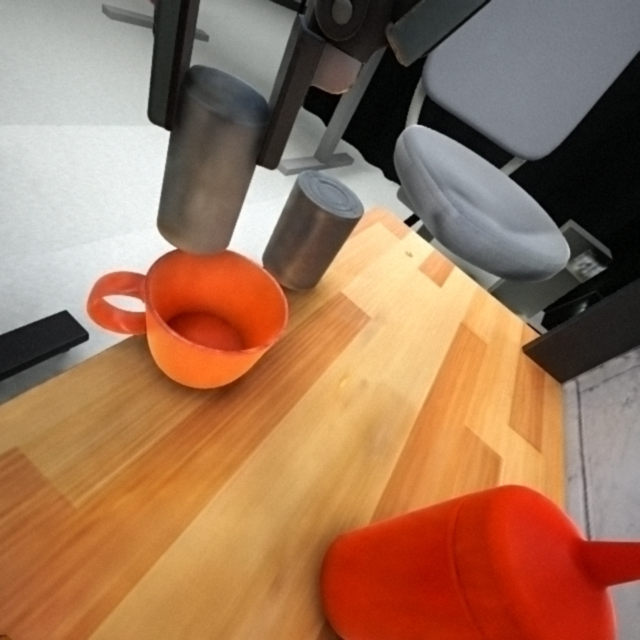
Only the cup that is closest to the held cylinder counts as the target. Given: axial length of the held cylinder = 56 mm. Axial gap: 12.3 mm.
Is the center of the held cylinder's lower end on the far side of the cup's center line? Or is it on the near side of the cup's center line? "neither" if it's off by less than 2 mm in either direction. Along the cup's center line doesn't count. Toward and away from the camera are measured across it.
Far side
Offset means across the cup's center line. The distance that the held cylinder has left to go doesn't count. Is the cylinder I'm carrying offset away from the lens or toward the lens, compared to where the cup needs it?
It's offset away from the lens.
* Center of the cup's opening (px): [223, 294]
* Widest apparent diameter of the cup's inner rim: 139 px
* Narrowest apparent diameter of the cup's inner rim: 97 px
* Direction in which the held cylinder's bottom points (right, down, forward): [-0.44, 0.60, 0.67]
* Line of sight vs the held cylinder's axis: 52°
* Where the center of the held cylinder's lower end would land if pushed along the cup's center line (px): [189, 253]
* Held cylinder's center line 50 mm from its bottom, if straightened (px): [226, 104]
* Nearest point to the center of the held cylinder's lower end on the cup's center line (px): [231, 273]
